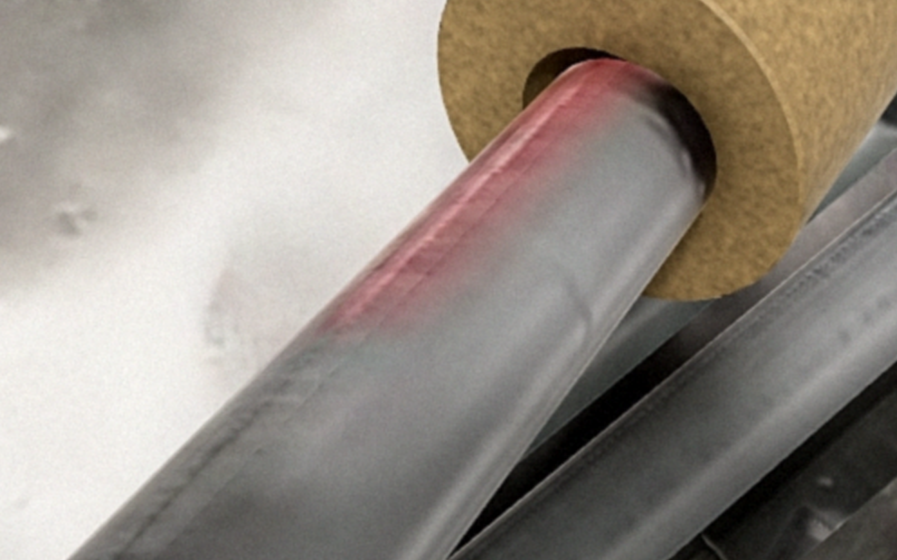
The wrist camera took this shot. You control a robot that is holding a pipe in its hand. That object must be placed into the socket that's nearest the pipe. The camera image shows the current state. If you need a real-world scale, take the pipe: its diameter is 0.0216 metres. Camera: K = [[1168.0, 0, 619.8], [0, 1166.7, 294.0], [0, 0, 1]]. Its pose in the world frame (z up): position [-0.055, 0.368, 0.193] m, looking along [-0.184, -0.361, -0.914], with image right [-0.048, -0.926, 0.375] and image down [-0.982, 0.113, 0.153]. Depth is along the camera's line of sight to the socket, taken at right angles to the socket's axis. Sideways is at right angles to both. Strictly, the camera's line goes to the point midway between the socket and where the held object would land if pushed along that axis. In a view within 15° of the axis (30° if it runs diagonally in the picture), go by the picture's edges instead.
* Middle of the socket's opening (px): (607,137)
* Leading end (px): (627,146)
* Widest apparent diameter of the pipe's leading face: 195 px
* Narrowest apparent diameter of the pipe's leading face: 143 px
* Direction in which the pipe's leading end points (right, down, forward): [0.45, -0.60, 0.66]
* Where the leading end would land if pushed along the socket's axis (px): (635,137)
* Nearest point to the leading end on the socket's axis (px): (598,146)

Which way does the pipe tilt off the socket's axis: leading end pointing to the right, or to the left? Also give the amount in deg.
Left, 1.2°

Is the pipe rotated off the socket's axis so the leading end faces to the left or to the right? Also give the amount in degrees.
Left, 1.2°

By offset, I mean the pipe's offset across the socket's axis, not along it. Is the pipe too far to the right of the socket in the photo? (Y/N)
Y

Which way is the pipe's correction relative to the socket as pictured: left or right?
Left

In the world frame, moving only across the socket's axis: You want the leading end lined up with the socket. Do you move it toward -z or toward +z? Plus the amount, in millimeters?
-z, 3.4 mm

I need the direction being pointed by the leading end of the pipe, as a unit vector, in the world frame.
[0.45, -0.72, -0.53]

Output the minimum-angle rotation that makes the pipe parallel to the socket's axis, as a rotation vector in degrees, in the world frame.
[-3, -2, 0]

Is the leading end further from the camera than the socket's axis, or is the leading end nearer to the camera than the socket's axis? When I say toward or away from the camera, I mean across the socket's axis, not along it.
Nearer

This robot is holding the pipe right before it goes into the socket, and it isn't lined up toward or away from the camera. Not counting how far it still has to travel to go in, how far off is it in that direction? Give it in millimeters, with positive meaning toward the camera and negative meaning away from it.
+3.2 mm

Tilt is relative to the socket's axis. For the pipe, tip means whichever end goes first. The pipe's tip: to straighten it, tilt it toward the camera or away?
Toward, by 3.7°.

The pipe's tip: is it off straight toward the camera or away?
Away, by 3.7°.
